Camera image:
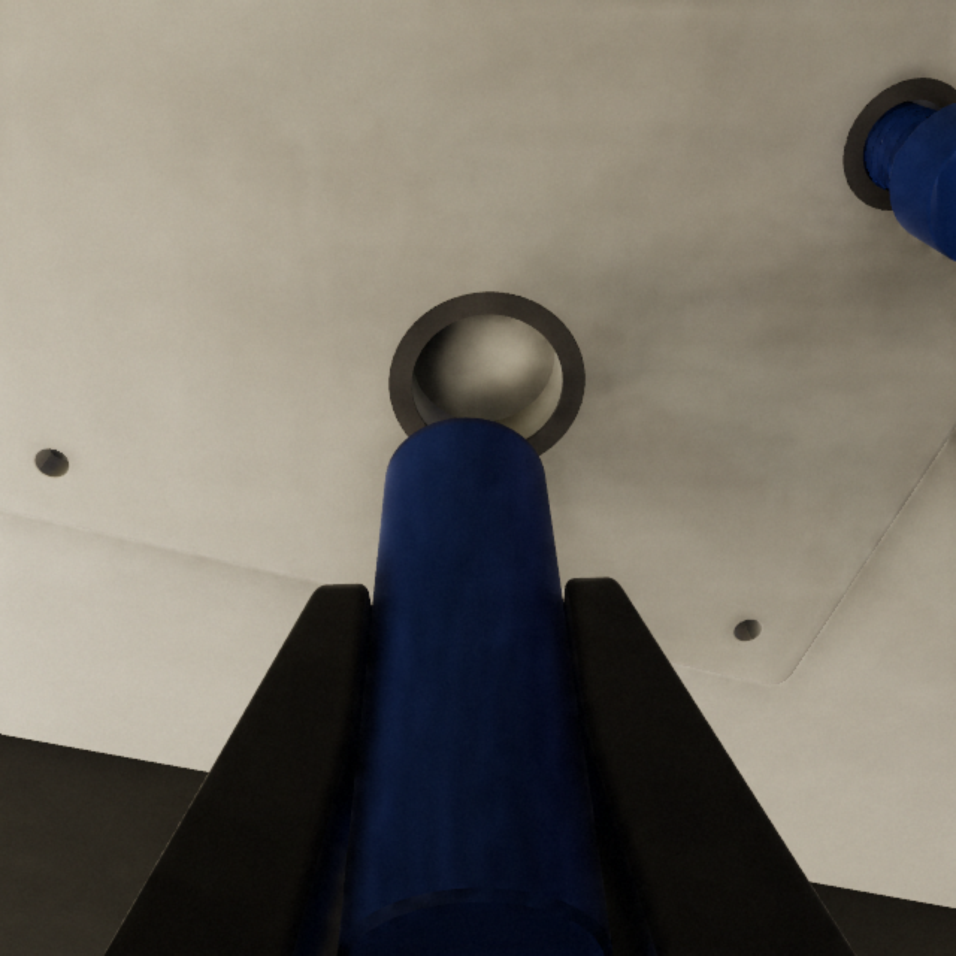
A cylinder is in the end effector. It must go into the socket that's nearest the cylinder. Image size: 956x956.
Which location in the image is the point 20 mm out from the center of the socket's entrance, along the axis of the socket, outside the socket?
[498, 477]
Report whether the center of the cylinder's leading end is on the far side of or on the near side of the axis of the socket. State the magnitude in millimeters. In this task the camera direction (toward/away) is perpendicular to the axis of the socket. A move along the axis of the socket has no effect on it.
far side, 4.3 mm
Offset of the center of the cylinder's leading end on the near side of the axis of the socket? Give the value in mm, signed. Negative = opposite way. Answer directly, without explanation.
-4.3
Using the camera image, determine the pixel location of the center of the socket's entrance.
[487, 386]
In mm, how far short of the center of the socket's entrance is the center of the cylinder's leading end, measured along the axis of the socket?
13.4 mm
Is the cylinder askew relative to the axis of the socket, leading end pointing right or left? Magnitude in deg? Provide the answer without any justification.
right, 2°
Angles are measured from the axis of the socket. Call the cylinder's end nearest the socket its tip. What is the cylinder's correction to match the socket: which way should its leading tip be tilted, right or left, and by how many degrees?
Left, 2 degrees
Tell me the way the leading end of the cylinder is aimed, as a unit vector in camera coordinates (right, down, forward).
[-0.02, -0.59, 0.81]
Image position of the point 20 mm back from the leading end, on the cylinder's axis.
[468, 621]
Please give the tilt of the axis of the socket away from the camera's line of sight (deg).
25°
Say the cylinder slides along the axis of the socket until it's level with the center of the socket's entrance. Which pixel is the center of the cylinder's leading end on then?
[461, 422]
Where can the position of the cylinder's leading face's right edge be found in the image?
[545, 476]
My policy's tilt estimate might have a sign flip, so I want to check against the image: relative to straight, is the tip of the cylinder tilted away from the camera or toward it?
The tip is tilted toward the camera.
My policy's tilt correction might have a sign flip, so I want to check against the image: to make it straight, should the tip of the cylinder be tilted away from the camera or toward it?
The tip should be tilted away from the camera.
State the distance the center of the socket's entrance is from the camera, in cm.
10.3 cm
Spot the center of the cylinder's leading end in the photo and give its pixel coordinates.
[465, 482]
